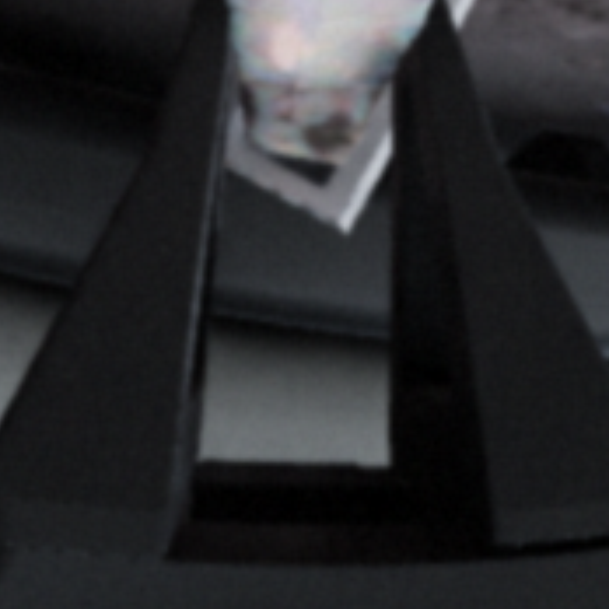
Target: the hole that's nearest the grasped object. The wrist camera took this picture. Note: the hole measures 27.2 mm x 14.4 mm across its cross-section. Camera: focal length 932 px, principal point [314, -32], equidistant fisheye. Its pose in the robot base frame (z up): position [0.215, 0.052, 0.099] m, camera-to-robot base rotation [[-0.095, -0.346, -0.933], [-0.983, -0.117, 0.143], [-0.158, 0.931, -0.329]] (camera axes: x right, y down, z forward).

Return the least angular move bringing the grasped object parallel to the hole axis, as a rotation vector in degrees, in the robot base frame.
[0, -3, 8]

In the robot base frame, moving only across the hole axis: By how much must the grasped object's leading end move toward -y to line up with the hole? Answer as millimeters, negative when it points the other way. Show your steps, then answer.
Move to the right ≈ -3.7 mm, along [0.00, -0.99, -0.16]
Move toward the bottom of the picture ≈ -2.3 mm, along [0.00, -0.16, 0.99]
y: -3.7 × -0.99 + -2.3 × -0.16 = 4.0 mm
So: -4.0

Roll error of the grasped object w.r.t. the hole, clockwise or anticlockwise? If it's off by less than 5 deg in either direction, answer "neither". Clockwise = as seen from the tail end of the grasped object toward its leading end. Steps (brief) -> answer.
Across its leading end, its midline runs from [251, 128] to [345, 146]
Matched to the hole, that would run from [257, 114] to [340, 161]
So it's rolled about 19° anticlockwise
So: Anticlockwise

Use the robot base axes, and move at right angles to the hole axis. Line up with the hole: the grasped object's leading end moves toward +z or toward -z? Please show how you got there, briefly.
Move to the right ≈ -3.7 mm, along [0.00, -0.99, -0.16]
Move toward the bottom of the picture ≈ -2.3 mm, along [0.00, -0.16, 0.99]
z: -3.7 × -0.16 + -2.3 × 0.99 = -1.7 mm
So: -z

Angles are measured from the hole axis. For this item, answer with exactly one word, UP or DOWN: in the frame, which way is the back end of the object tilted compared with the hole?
UP

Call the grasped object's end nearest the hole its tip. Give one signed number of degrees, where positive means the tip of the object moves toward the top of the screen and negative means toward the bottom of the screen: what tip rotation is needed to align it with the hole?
2

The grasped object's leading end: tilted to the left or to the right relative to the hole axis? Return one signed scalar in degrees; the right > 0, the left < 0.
-8

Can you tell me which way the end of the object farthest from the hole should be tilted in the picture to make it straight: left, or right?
Left

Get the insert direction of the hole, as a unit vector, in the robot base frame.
[-1.00, 0.00, 0.00]

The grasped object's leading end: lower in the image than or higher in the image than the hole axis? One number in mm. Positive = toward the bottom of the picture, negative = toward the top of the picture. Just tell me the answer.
2.3

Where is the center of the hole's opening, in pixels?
[287, 135]

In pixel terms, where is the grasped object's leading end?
[298, 138]

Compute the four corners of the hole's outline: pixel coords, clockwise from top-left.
[253, 83], [353, 136], [323, 190], [223, 134]

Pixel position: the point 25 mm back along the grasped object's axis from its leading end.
[302, 111]

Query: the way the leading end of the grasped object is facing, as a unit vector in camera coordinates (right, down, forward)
[-0.05, 0.38, 0.92]

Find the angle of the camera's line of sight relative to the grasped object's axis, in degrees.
12

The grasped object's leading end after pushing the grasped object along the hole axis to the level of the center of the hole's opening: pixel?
[303, 145]

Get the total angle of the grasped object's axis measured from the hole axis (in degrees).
8
